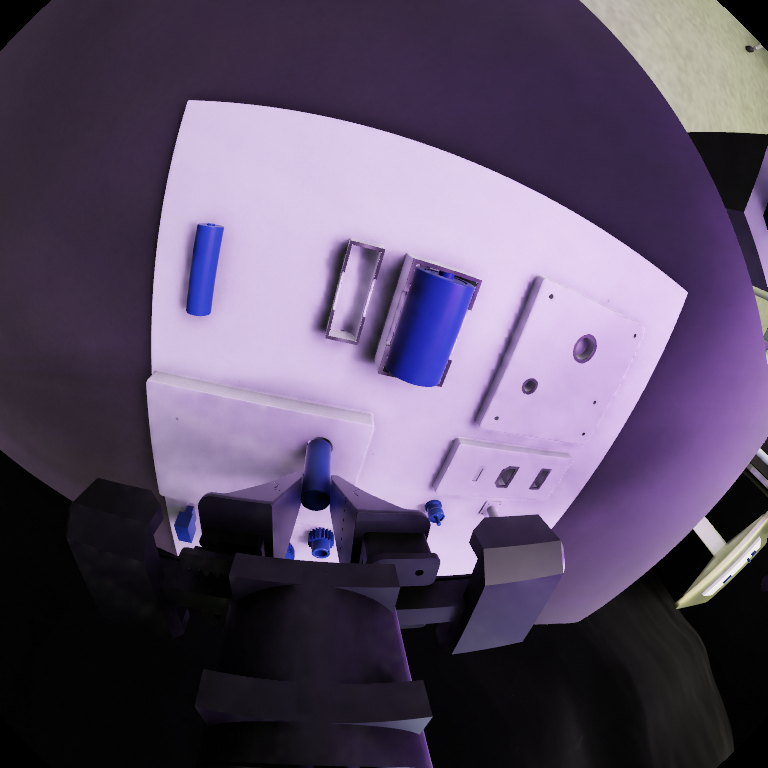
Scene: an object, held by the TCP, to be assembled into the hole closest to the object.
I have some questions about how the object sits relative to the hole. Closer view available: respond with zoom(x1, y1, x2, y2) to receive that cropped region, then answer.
zoom(260, 430, 360, 530)
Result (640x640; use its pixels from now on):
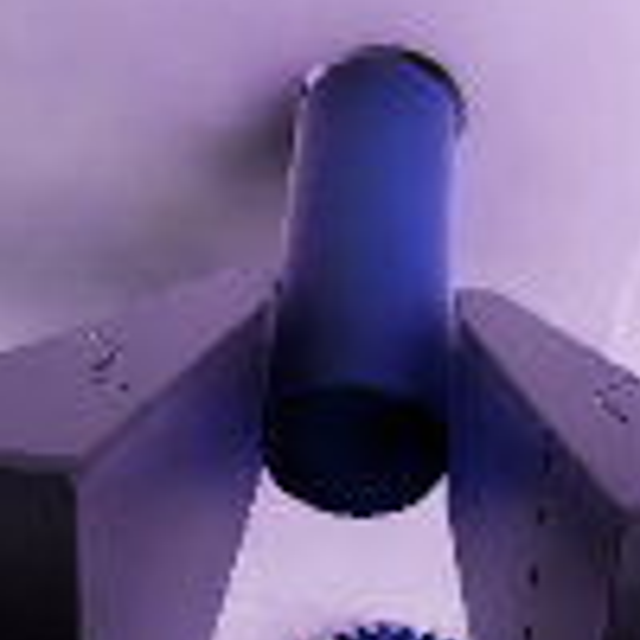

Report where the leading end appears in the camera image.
(377, 119)

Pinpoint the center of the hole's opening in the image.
(381, 113)

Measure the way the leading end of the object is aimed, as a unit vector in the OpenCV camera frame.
[-0.12, -0.41, 0.90]

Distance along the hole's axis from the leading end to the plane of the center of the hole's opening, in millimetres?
1.7 mm

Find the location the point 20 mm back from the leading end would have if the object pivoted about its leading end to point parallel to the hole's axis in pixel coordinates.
(370, 253)

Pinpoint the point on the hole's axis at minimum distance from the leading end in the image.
(381, 123)

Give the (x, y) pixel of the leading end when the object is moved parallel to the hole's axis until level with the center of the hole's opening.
(378, 108)

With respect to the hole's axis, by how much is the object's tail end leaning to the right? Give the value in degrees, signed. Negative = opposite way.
-1

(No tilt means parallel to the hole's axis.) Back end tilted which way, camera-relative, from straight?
Toward the camera.

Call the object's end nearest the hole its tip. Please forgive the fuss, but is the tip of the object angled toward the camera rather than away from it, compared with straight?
No

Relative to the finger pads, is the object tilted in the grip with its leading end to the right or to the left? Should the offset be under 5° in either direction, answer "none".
none

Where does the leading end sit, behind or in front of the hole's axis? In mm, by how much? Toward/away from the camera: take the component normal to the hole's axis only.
0.6 mm in front

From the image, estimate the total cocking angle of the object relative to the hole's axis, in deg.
4
